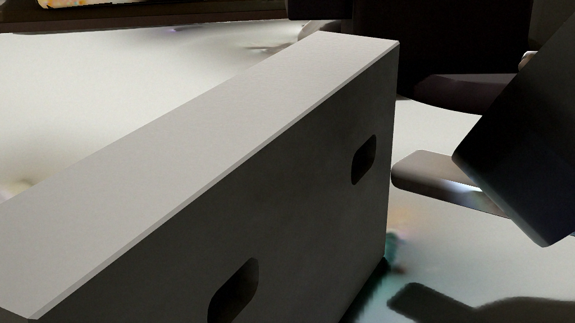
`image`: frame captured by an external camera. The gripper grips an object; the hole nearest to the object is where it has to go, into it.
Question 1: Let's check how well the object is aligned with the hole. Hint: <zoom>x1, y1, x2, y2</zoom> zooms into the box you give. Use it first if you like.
<zoom>330, 80, 550, 300</zoom>
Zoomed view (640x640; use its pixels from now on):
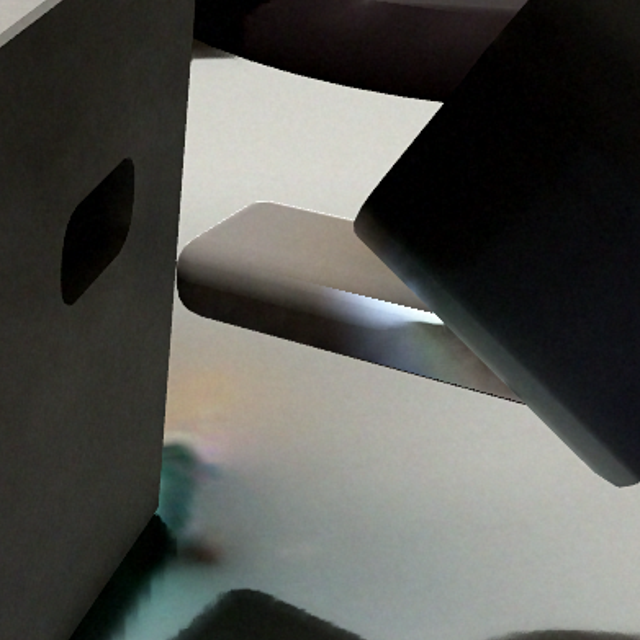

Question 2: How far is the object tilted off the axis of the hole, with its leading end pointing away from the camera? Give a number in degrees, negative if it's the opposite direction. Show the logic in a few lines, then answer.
If it were straight, the object would be seen about 75° from end-on
It's seen about 61° from end-on
Its back end leans 75 - 61 = 14° towards the camera, so its leading end points away from the camera
=> 14

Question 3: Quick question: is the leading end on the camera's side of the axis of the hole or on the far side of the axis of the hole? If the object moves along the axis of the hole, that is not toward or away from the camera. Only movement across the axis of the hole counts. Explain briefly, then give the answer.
Leading end at (208, 251), hole at (99, 230)
Gap along the axis ≈ 7.1 mm
Pushed straight in, it lands at (137, 235)
Its miss has a component of 38.4 px away from the camera
Scale that way ≈ 3.32 px/mm
Offset = 38.4 / 3.32 = 11.6 mm
=> Far side

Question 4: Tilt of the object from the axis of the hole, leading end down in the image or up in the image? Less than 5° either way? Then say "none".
none
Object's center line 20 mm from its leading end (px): (407, 299)
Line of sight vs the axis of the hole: 72°
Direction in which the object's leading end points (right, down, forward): [-0.75, -0.21, 0.63]
